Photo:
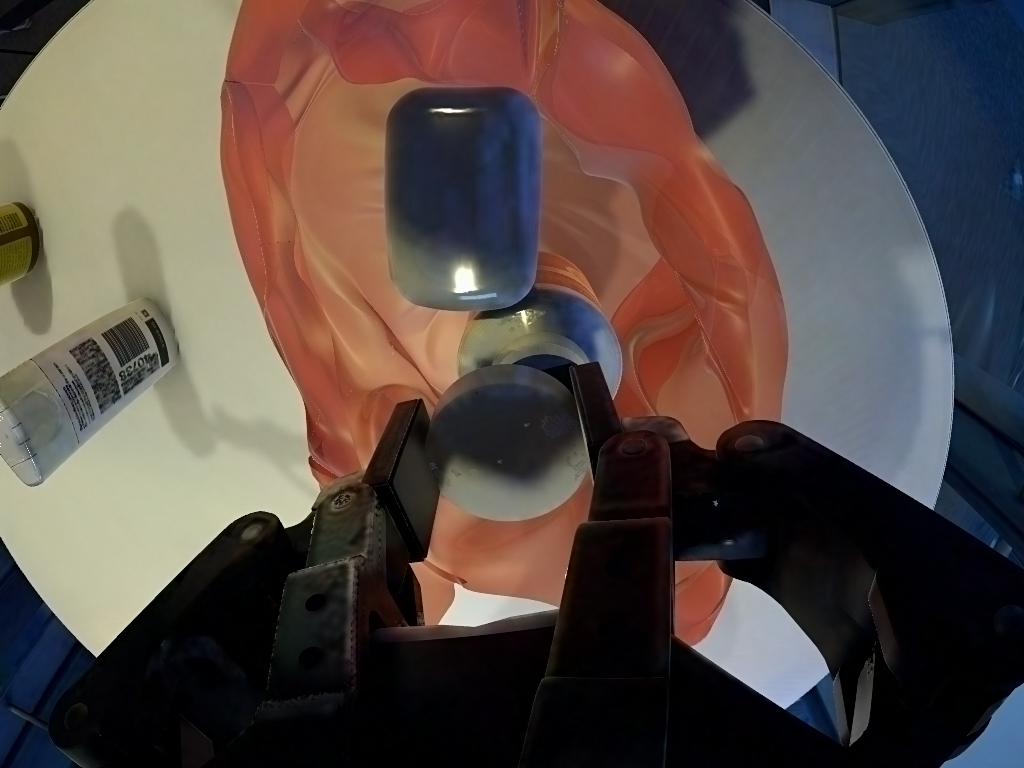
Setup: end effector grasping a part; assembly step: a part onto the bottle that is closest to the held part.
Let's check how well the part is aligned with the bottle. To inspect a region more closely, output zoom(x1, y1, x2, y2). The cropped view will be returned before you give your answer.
zoom(390, 310, 670, 590)
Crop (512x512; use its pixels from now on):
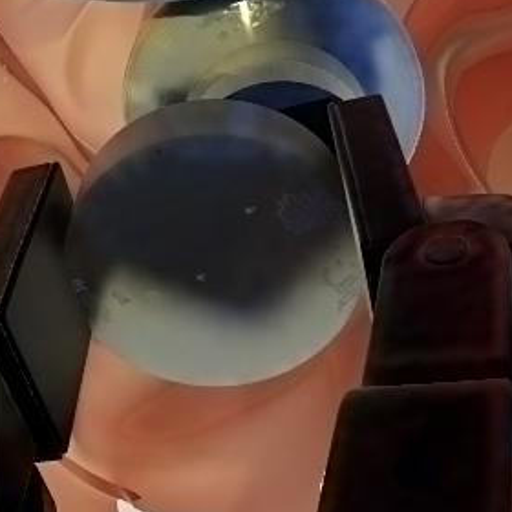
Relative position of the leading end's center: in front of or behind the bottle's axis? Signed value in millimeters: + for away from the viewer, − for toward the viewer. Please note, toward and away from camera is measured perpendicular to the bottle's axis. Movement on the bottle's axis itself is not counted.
-2.3
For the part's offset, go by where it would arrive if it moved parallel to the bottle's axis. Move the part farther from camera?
Yes
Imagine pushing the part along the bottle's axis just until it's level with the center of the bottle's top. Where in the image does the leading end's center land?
[217, 160]
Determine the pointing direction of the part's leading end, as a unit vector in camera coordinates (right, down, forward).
[0.00, -0.43, 0.90]
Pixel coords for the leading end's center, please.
[215, 229]
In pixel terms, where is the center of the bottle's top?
[280, 170]
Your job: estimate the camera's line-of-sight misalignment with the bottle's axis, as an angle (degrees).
28
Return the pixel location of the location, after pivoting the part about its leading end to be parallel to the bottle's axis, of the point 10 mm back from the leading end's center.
[214, 269]
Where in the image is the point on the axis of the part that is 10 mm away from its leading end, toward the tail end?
[214, 269]
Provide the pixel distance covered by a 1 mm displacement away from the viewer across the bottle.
5.5
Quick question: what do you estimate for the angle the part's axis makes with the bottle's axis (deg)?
0
